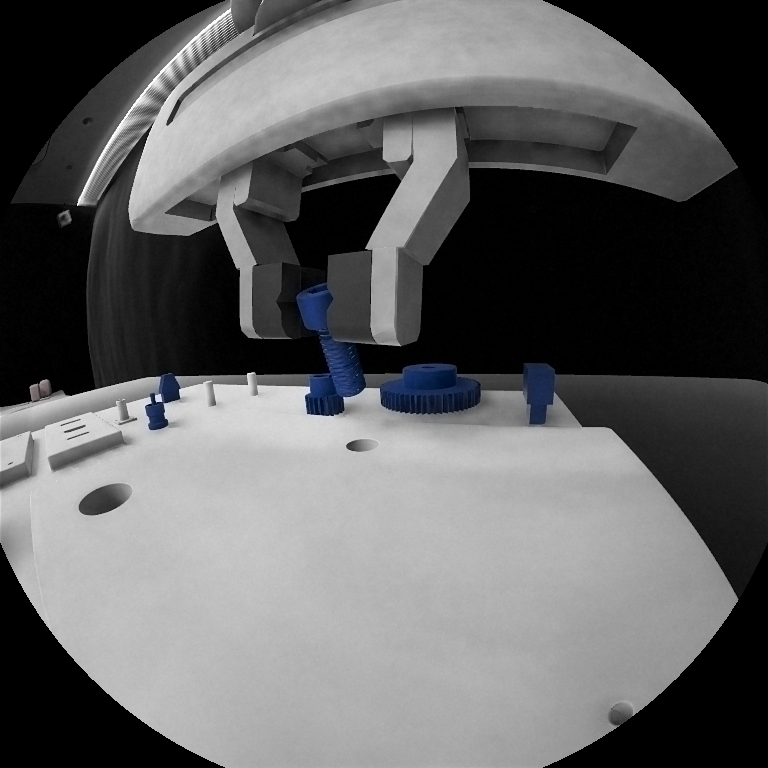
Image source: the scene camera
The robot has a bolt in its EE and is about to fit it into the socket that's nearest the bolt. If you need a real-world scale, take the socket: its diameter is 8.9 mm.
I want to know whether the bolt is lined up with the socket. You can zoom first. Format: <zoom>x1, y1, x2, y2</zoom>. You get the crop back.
<zoom>250, 270, 500, 520</zoom>
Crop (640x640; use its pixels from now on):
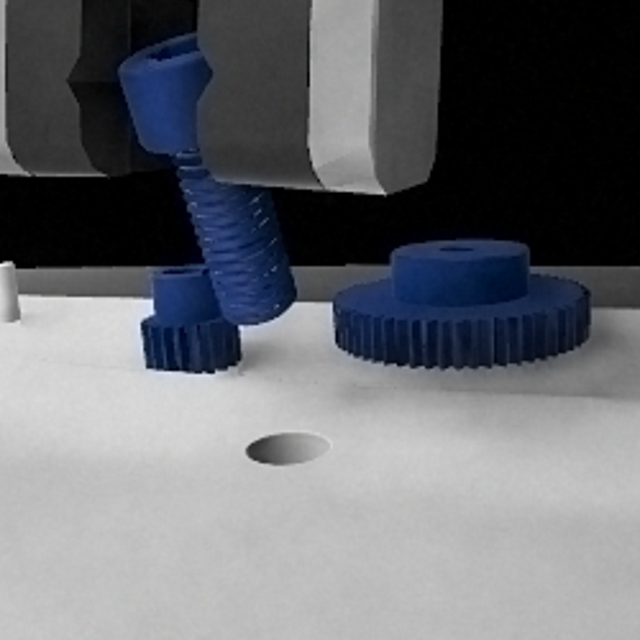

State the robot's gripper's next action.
Tilt the bolt's rear end 10° right and 21° farther from the camera, pivoting on its bottom. Shift the bolt 1.7 mm right and 1.3 mm closer to the camera. Then slide it straight in.

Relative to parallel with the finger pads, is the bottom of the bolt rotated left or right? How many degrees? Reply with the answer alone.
Right, 5°
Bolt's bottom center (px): (259, 302)
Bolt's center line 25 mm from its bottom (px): (193, 76)
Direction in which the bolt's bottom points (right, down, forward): [0.19, 0.83, 0.53]
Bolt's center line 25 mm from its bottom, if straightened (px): (242, 63)
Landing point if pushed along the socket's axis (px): (272, 443)
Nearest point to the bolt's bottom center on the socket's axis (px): (275, 303)
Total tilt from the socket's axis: 23°
